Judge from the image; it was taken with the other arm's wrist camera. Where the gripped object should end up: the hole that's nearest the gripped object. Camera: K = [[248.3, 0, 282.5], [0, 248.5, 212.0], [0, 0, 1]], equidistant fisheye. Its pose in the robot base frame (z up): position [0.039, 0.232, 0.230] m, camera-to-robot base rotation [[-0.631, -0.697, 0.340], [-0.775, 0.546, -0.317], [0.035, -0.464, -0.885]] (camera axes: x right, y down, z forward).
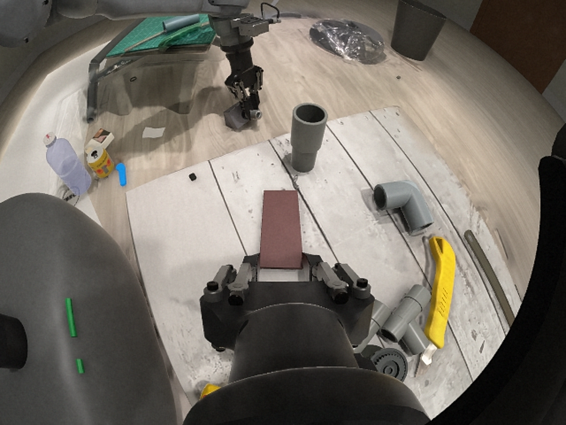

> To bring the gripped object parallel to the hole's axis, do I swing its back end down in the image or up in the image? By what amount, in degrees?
Down, 2°
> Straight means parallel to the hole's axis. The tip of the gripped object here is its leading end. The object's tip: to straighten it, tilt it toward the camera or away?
Away, by 11°.
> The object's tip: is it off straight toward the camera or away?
Toward, by 11°.
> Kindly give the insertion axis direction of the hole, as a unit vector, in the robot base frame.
[0.87, 0.00, -0.48]
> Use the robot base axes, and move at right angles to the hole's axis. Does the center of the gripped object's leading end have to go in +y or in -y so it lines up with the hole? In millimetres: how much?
Unclear from this view: probably between 4.0 mm -y and 8.0 mm +y. A closer look or another angle would help.
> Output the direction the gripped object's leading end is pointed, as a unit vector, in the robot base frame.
[0.89, 0.18, -0.41]
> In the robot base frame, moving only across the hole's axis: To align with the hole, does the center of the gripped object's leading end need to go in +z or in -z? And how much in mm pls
Can't tell exactly from this view: probably between 4.0 mm -z and 9.0 mm +z. I'd look again from closer, or from another side.
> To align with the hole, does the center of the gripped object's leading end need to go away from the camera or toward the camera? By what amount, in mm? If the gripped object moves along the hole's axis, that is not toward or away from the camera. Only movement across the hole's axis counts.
Unclear from this view: probably between 8.0 mm toward and 5.0 mm away. A closer look or another angle would help.
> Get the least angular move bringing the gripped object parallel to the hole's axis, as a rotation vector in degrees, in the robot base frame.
[-5, 4, -9]
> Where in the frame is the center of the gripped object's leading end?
[247, 114]
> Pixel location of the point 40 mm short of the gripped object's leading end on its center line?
[258, 115]
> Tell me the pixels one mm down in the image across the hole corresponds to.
0.4
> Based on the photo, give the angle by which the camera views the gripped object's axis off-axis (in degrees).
38°
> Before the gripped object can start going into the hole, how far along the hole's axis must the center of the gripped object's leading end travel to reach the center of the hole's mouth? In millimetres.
Can't tell exactly from this far: probably 0 to 56 mm. A closer look would help.
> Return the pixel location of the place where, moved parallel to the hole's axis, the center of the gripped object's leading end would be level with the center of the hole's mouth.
[247, 114]
